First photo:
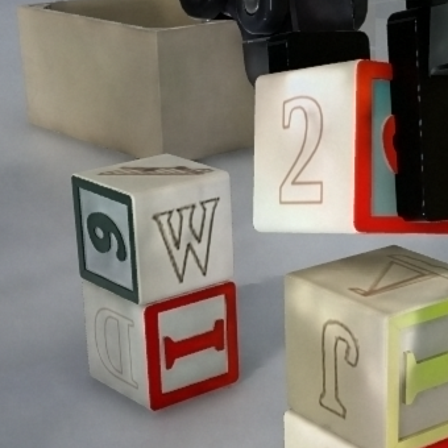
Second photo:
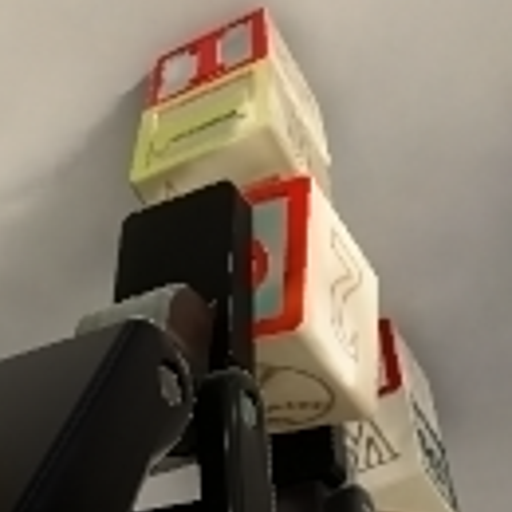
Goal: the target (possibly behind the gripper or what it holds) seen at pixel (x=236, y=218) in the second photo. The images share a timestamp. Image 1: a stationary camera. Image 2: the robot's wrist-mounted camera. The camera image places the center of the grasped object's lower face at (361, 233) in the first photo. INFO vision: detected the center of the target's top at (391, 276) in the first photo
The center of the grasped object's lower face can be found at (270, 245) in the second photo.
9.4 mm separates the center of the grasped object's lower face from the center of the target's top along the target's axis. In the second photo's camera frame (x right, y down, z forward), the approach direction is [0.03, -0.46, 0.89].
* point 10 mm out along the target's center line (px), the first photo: (391, 227)
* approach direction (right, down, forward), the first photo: [0.04, 0.94, 0.35]
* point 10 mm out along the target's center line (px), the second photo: (236, 249)
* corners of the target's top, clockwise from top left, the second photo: (126, 184), (273, 120), (341, 249), (203, 303)
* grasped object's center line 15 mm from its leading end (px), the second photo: (263, 314)
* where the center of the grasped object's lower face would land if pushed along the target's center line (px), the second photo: (268, 216)
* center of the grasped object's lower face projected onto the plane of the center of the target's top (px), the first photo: (361, 280)
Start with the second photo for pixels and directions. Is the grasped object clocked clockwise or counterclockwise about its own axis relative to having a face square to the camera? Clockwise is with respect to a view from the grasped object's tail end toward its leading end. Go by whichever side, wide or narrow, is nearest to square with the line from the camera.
counterclockwise
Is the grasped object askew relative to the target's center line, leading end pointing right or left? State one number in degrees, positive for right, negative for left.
6
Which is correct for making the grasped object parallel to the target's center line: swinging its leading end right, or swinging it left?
left
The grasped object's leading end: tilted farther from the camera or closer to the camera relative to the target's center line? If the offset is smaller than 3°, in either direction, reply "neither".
closer
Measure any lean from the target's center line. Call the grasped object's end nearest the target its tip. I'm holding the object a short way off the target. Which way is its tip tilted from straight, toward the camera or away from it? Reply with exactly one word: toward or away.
toward
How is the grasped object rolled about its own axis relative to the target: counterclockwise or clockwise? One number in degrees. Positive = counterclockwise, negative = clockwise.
1
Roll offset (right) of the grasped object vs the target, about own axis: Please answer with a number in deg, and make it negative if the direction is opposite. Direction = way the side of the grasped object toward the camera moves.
-1
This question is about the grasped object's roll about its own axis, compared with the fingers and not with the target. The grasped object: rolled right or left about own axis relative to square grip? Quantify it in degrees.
1° right
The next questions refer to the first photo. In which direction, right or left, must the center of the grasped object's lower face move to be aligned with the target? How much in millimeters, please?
5.7 mm right
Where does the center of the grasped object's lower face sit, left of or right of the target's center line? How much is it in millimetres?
5.7 mm left
